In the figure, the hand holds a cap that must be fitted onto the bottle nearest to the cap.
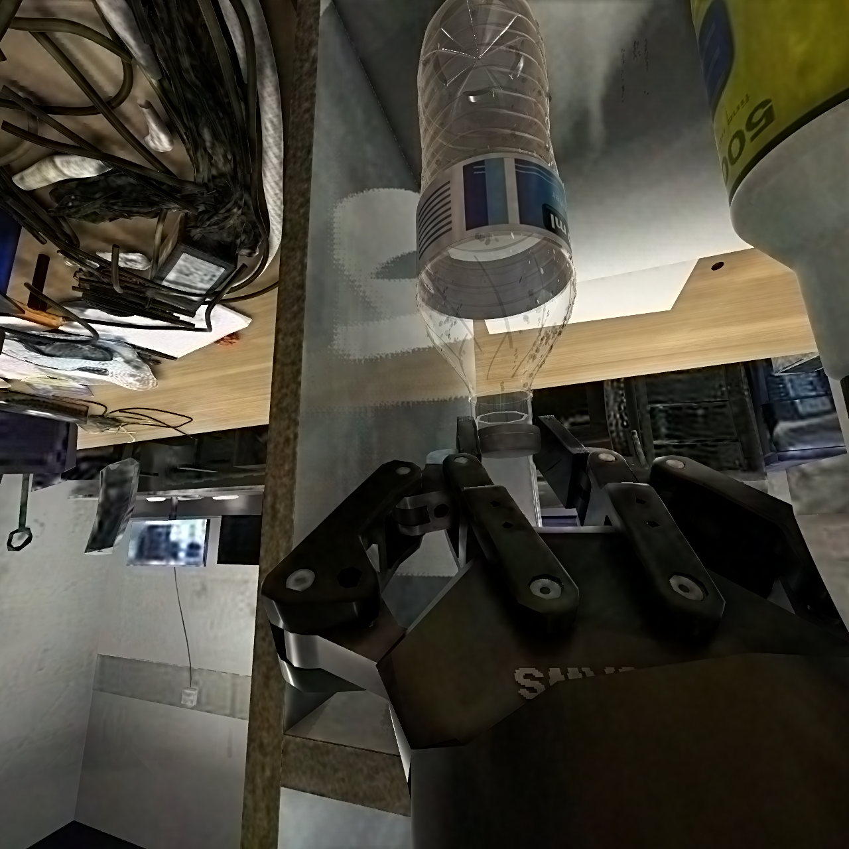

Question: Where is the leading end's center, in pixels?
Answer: (506, 431)
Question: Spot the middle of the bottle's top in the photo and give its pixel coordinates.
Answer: (501, 417)
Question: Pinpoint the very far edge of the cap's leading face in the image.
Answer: (506, 437)
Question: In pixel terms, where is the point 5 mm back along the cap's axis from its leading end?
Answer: (507, 443)
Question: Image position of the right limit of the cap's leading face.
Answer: (539, 428)
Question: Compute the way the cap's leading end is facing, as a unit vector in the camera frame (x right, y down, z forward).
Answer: [-0.03, -0.97, 0.24]
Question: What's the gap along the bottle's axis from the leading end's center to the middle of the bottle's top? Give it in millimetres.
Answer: 4.3 mm
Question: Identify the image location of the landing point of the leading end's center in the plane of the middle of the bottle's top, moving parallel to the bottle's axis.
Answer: (505, 421)
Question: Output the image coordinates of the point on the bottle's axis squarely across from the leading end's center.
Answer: (502, 428)
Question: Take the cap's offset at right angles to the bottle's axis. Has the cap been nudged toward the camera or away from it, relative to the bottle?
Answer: Away from it
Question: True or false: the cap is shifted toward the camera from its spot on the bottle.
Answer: False
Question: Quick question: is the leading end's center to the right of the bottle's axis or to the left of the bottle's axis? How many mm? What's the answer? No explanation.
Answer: right, 1.7 mm
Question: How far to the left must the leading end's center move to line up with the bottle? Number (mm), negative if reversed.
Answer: +1.7
